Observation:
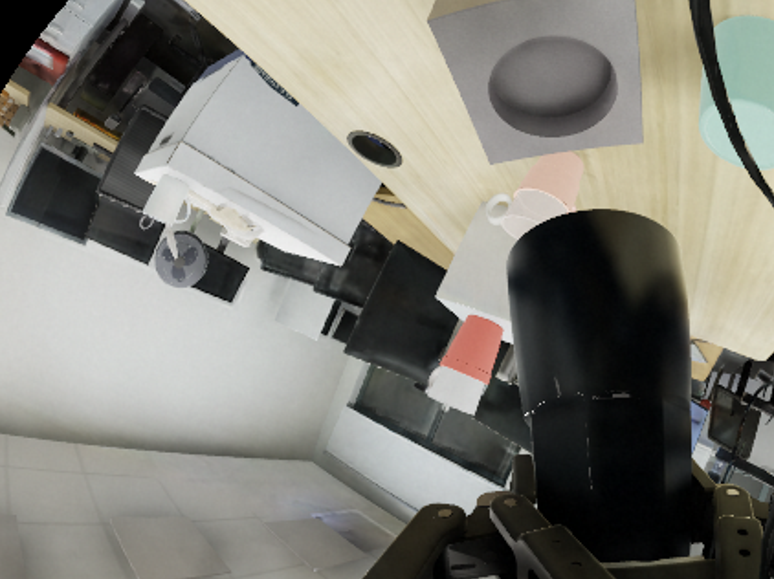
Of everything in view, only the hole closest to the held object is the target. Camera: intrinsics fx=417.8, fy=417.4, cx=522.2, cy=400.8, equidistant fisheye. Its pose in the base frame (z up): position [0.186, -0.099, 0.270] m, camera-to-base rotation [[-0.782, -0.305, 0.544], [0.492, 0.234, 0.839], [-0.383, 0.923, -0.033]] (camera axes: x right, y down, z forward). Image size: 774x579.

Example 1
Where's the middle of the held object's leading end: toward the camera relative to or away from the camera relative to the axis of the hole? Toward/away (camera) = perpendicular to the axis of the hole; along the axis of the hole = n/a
Away
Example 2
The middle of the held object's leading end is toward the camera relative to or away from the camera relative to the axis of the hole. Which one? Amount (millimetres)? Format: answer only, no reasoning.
Away, 10.8 mm
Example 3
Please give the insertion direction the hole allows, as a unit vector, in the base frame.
[0.46, 0.00, -0.89]
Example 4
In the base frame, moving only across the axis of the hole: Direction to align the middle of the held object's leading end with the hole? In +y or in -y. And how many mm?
-y, 12.8 mm
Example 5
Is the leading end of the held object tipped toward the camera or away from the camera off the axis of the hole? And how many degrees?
Away, 0.3°
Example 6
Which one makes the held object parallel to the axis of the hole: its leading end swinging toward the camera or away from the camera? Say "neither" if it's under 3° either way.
neither
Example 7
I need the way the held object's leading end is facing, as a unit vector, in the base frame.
[0.45, 0.01, -0.89]
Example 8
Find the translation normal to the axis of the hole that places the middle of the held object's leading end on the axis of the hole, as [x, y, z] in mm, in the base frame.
[3.7, -12.8, 2.0]
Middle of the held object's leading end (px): (594, 266)
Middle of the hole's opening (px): (553, 90)
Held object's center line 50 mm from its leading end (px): (604, 372)
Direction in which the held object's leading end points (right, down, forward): [-0.01, -0.96, 0.28]
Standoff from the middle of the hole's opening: 131.2 mm
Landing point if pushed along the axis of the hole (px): (568, 102)
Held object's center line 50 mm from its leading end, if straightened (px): (606, 372)
